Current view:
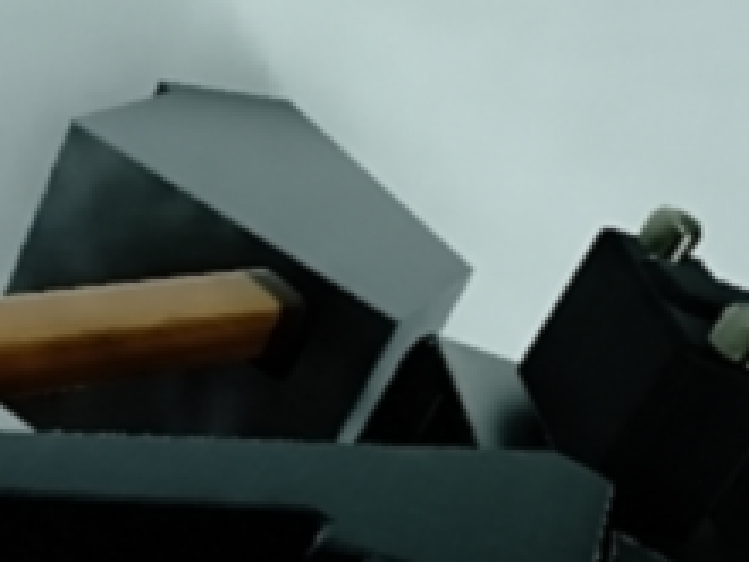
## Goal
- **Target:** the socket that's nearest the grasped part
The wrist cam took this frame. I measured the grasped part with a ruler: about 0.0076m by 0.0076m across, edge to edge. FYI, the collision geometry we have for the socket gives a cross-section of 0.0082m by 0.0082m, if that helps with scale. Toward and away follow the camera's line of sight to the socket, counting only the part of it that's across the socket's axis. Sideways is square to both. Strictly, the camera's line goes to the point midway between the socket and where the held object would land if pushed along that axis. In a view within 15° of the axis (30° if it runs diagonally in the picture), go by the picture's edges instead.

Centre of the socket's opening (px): (268, 337)
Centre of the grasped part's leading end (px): (277, 310)
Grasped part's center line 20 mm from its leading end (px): (153, 327)
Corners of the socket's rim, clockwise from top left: (253, 288), (314, 327), (284, 386), (224, 347)
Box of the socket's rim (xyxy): [224, 288, 314, 386]
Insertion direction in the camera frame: [0.56, -0.20, 0.81]
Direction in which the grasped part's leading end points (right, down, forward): [0.74, -0.05, 0.67]
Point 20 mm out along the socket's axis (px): (184, 388)
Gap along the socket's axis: 0.001 m
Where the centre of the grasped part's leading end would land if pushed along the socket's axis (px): (283, 307)
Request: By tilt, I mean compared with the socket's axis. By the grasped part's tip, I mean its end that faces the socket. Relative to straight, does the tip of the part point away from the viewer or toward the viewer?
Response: toward
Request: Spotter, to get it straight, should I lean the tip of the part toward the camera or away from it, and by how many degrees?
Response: Away from the camera, 7.6°
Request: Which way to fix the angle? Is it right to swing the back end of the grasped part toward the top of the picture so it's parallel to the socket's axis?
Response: No
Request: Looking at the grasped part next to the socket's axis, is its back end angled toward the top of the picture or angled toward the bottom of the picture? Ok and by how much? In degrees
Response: 13.8° up
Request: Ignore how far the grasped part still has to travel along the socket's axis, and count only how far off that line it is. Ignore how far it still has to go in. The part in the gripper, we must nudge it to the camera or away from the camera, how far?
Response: Away from the camera, 3 mm.
